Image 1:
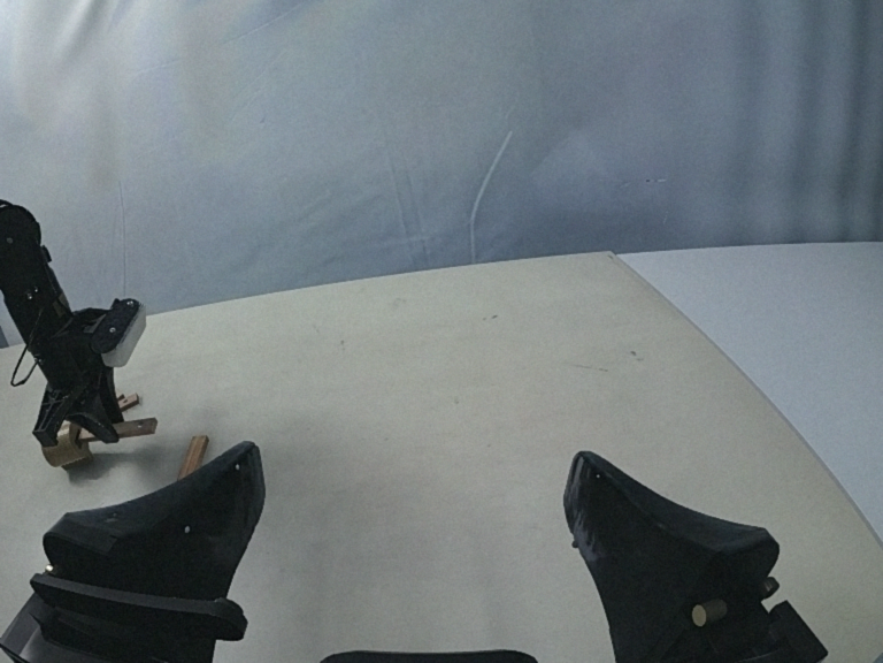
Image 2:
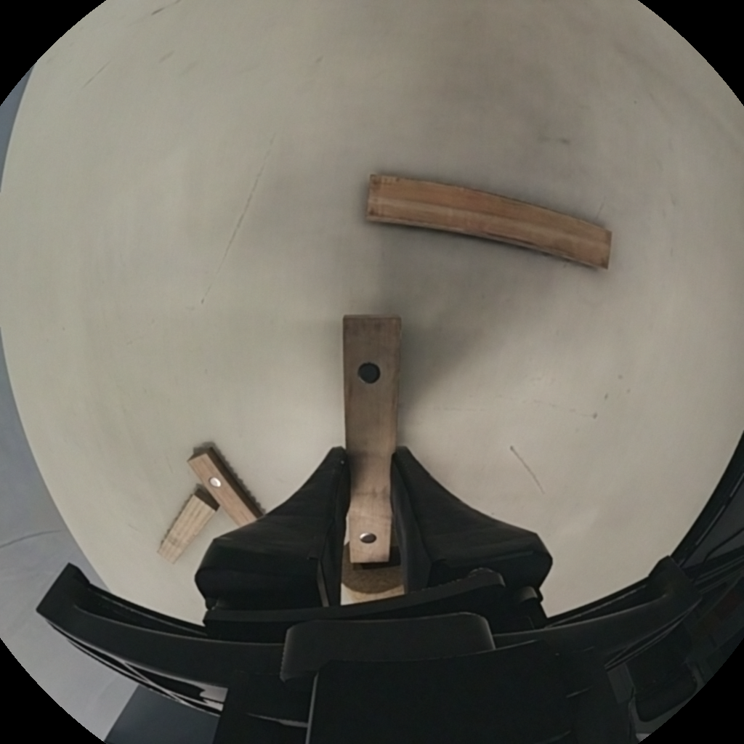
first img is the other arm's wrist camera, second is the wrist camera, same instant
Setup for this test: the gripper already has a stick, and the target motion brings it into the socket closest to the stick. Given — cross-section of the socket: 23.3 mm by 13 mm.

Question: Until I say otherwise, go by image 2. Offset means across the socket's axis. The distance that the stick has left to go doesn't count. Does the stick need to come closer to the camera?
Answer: No.
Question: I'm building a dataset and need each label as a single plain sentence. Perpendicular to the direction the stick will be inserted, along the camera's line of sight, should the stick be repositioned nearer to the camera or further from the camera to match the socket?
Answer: It should be repositioned further from the camera.
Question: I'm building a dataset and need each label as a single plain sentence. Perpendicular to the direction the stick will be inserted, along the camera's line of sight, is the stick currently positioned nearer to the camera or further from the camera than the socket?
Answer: It is positioned nearer to the camera.
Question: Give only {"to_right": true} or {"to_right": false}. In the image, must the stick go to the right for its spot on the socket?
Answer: {"to_right": true}
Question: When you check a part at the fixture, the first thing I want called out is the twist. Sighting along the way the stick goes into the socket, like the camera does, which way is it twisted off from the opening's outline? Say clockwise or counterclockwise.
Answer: counterclockwise
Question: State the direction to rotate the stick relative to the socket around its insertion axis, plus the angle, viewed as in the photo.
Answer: clockwise, 4°
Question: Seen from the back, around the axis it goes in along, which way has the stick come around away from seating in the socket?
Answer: Counterclockwise
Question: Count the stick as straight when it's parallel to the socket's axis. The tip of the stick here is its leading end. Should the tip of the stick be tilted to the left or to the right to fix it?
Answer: The tip should be tilted to the right.
